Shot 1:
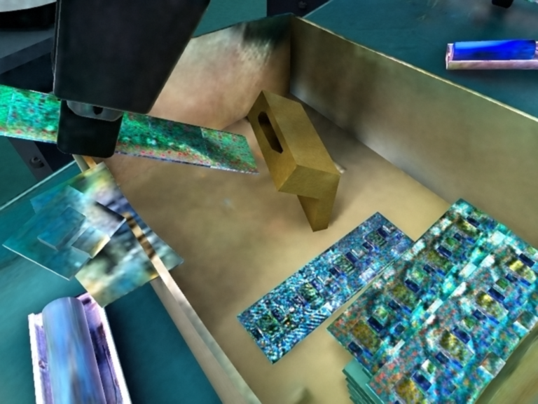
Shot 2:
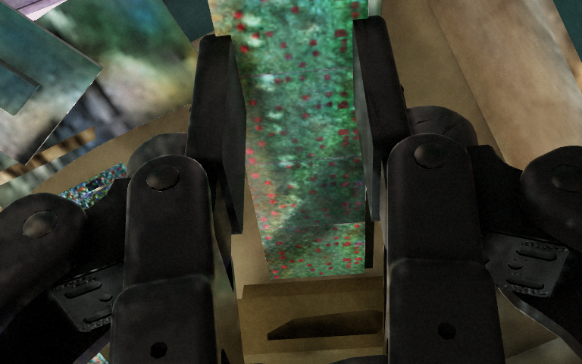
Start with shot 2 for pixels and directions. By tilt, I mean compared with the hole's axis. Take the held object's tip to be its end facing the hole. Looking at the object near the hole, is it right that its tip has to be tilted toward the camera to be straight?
No
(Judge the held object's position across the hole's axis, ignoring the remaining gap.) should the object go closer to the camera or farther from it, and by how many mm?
closer to the camera, 17.3 mm
